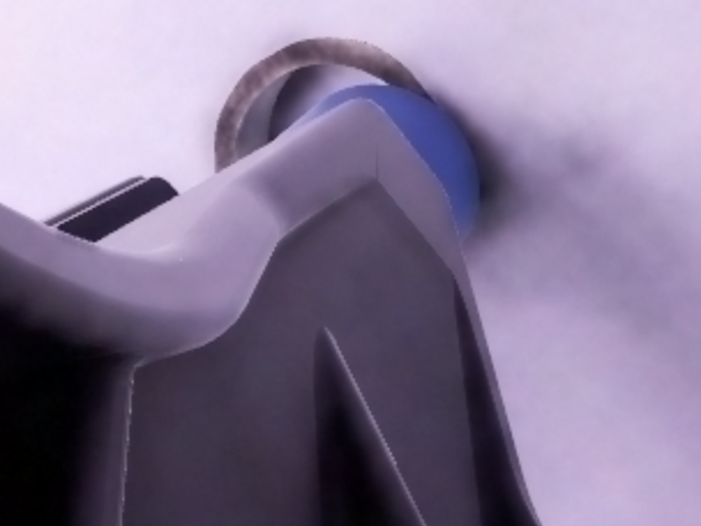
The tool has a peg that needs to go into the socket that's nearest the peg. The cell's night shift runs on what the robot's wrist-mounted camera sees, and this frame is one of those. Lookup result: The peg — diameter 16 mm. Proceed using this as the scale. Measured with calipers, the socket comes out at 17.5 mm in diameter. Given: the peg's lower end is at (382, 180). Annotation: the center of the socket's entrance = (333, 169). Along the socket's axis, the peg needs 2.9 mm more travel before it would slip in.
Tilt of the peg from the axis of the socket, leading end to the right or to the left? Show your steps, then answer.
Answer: Leading end at (382, 180)
10 mm back along its center line: (347, 217)
If it were straight, that would be at (340, 213)
The difference has a component of 7.4 px to the right
At about 12.49 px/mm, that's 7.4 / 12.49 = 0.6 mm
Its back end leans asin(0.6 / 10) = 3° that way, so its leading end points to the left
Final answer: left
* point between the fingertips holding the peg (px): (273, 185)
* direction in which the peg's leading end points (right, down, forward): [0.30, -0.12, 0.95]
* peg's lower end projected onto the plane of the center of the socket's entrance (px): (394, 171)
